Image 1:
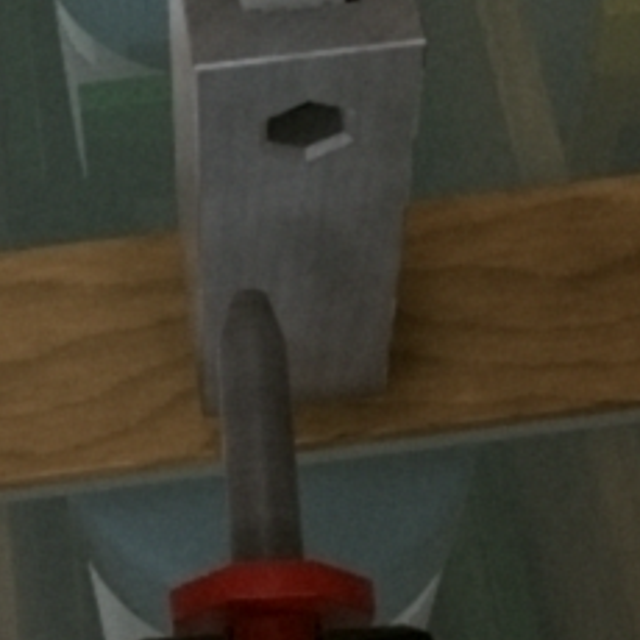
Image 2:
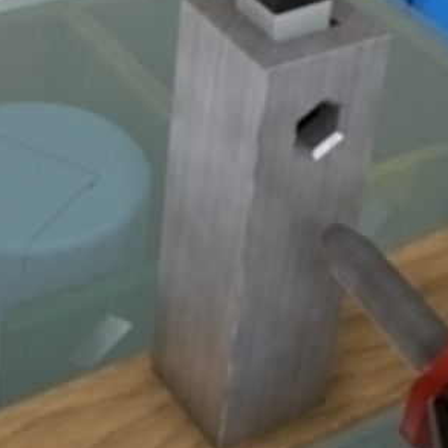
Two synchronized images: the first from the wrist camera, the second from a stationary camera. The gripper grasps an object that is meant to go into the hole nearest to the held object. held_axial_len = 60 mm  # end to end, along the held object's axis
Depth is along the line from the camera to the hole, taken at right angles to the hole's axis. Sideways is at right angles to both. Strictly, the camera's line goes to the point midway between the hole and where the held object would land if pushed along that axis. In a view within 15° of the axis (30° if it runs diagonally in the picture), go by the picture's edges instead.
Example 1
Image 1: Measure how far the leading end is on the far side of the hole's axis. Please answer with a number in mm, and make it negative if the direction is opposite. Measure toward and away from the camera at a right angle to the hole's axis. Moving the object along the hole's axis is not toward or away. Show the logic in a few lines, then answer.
Image 1: leading end at (248,295), hole at (307,130)
Image 2: leading end at (330,232), hole at (320,129)
Let g be the gap along the axis, d the offset away from image 1's camera, and s the offset to the right in image 1
s ≈ -7.6 mm
In image 1 it looks 13.1 mm out along the axis: 0.85 g + 0.53 d + 0.01 s = 13.1
In image 2 it looks 8.5 mm across the axis (down is positive): 0.61 d - 0.79 s = 8.5
Solving: g = 12.9 mm, d = 4.1 mm
Answer: 4.1
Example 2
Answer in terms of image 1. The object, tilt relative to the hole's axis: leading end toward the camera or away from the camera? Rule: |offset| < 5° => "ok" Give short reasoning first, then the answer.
Leading end at (248,295)
30 mm back along its center line: (272,633)
If it were straight, that would be at (303,628)
The difference has a component of 1.0 px away from the camera
At about 4.42 px/mm, that's 1.0 / 4.42 = 0.2 mm
Its rear end leans asin(0.2 / 30) = 0° that way
Answer: ok
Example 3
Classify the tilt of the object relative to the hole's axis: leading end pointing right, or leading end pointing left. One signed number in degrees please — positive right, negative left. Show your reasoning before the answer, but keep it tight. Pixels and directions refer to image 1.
Leading end at (248,295)
30 mm back along its center line: (272,633)
If it were straight, that would be at (303,628)
The difference has a component of 31.1 px left
At about 12.64 px/mm, that's 31.1 / 12.64 = 2.5 mm
Its rear end leans asin(2.5 / 30) = 5° that way, so its leading end points right
Answer: 5
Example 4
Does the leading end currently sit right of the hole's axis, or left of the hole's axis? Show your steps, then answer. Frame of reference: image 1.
Leading end at (248,295), hole at (307,130)
Gap along the axis ≈ 12.9 mm
Pushed straight in, it lands at (227,169)
Its miss has a component of 85.0 px left
Scale that way ≈ 11.22 px/mm
Offset = 85.0 / 11.22 = 7.6 mm
Answer: left
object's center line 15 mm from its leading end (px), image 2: (400,312)
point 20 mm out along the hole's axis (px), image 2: (418,216)
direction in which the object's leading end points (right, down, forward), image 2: [-0.52, -0.51, 0.69]
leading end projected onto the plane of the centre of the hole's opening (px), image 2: (271,174)
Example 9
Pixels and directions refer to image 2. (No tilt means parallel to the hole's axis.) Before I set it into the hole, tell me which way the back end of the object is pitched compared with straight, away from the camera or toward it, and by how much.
Toward the camera by 2°
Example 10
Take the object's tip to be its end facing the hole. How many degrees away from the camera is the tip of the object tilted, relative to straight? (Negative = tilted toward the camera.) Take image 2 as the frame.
2°
